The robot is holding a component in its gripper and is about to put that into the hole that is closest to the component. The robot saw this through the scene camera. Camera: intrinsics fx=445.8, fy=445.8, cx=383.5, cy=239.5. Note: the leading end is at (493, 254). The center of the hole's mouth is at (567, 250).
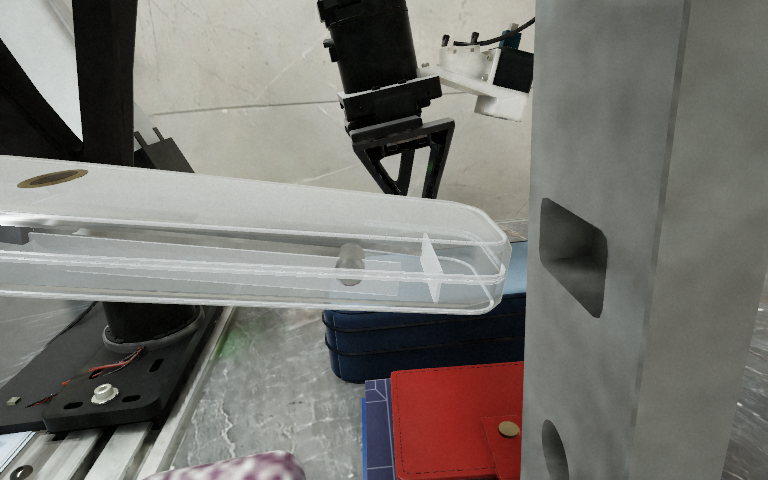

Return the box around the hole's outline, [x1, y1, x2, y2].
[538, 193, 609, 324]
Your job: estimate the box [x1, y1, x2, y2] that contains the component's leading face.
[473, 206, 519, 314]
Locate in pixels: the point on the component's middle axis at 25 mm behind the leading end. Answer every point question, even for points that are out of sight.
(381, 245)
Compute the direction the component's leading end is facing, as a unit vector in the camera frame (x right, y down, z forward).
[0.99, 0.08, 0.08]
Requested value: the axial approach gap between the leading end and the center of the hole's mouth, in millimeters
16.2 mm
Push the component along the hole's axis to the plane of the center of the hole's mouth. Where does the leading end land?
(565, 249)
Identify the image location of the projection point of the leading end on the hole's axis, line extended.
(493, 256)
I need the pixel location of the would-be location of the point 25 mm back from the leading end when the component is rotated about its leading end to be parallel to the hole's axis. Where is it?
(380, 264)
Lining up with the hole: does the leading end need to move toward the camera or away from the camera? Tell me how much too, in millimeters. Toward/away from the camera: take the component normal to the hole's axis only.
Toward, 0.6 mm
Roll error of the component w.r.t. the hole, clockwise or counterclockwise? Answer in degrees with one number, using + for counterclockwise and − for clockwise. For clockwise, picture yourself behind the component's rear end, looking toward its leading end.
-0.3
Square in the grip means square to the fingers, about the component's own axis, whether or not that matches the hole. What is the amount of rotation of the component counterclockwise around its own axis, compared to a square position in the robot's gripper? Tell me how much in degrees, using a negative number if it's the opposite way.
0.8
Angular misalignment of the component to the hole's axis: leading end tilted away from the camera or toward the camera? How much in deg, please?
Away, 4.5°
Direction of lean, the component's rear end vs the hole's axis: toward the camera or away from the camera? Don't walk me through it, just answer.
Toward
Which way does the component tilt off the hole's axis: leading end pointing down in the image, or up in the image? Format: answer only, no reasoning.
Down
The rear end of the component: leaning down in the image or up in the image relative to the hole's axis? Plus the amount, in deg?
Up, 9.2°
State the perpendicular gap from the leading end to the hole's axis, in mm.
0.7 mm
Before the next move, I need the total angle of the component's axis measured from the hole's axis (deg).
10.2°
